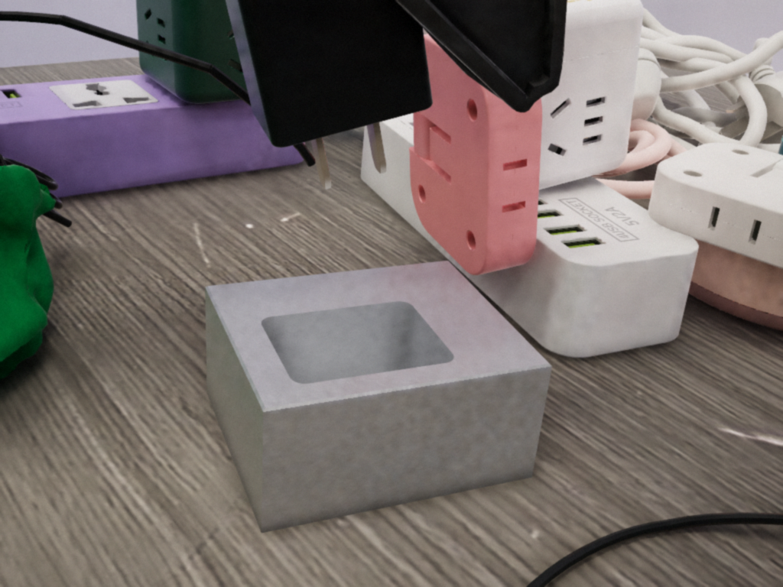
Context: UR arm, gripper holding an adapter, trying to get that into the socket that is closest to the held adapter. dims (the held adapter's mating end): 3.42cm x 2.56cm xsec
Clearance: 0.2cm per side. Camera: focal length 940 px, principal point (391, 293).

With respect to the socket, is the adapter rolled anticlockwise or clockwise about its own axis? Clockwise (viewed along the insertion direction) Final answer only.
Clockwise
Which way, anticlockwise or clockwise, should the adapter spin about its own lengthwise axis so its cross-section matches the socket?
Anticlockwise
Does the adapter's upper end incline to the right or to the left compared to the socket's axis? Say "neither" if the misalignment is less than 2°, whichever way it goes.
Left
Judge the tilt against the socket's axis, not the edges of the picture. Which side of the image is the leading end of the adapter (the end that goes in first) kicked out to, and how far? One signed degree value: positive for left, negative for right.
-13.1°
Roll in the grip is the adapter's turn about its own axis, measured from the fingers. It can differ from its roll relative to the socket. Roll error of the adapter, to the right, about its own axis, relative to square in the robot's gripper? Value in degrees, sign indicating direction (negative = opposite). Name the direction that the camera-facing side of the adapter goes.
1.0
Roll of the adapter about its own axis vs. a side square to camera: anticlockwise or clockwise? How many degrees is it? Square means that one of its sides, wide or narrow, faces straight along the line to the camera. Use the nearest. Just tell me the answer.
Anticlockwise, 11.7°
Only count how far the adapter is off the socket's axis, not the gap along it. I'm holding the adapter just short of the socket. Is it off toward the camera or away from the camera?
It's off away from the camera.
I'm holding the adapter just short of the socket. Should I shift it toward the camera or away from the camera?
I should shift it toward the camera.
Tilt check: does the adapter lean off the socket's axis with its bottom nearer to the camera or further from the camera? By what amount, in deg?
Further, 4.2°
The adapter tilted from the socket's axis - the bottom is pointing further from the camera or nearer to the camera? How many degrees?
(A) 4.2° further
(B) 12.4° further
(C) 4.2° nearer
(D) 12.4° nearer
A
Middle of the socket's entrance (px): (356, 339)
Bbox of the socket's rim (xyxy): [258, 300, 458, 385]
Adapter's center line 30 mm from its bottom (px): (328, 45)
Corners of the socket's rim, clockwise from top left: (258, 318), (407, 300), (458, 360), (294, 385)
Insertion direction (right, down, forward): [-0.08, 0.88, 0.46]
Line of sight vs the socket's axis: 59.6°
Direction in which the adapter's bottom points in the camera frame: [0.15, 0.84, 0.52]
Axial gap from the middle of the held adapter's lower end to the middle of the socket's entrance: 35.3 mm
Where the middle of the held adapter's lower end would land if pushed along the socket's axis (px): (345, 318)
